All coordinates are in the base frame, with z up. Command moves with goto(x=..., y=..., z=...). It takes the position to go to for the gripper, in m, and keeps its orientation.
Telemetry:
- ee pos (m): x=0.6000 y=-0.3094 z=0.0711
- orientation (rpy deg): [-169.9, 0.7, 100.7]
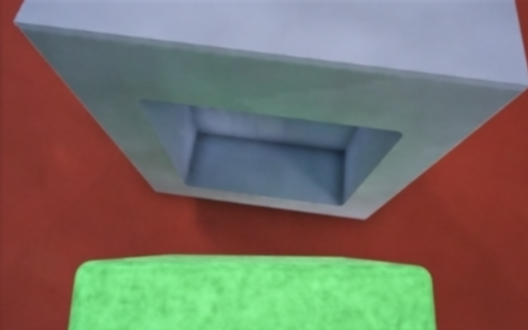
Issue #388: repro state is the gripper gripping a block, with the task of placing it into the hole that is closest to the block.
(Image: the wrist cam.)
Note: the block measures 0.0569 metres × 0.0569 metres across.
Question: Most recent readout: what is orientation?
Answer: [-169.9, 0.7, 100.7]
